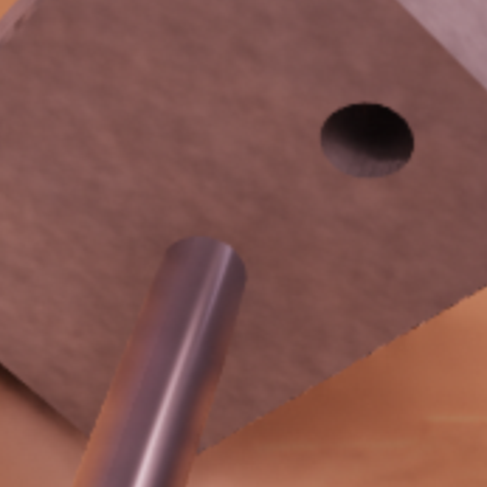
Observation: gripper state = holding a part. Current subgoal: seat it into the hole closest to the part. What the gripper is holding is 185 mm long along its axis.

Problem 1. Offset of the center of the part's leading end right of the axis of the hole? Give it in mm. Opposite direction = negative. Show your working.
Leading end at (203, 271), hole at (366, 141)
Gap along the axis ≈ 27.0 mm
Pushed straight in, it lands at (277, 111)
Its miss has a component of 93.6 px left
Scale that way ≈ 9.97 px/mm
Offset = 93.6 / 9.97 = 9.4 mm
=> -9.4
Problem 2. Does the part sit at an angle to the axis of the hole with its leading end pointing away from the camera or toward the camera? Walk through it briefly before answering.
Leading end at (203, 271)
20 mm back along its center line: (157, 419)
If it were straight, that would be at (132, 423)
The difference has a component of 12.3 px toward the camera
At about 8.47 px/mm, that's 12.3 / 8.47 = 1.5 mm
Its tail end leans asin(1.5 / 20) = 4° that way, so its leading end points away from the camera
=> away
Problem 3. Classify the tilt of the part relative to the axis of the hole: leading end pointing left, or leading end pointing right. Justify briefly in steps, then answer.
Leading end at (203, 271)
20 mm back along its center line: (157, 419)
If it were straight, that would be at (132, 423)
The difference has a component of 22.1 px right
At about 12.65 px/mm, that's 22.1 / 12.65 = 1.7 mm
Its tail end leans asin(1.7 / 20) = 5° that way, so its leading end points left
=> left
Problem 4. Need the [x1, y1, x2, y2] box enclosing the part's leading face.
[160, 235, 246, 306]
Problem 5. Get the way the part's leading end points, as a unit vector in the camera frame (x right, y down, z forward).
[0.28, -0.65, 0.70]
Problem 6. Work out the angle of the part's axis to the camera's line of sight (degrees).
37°
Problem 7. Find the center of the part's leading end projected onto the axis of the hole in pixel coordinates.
(303, 308)
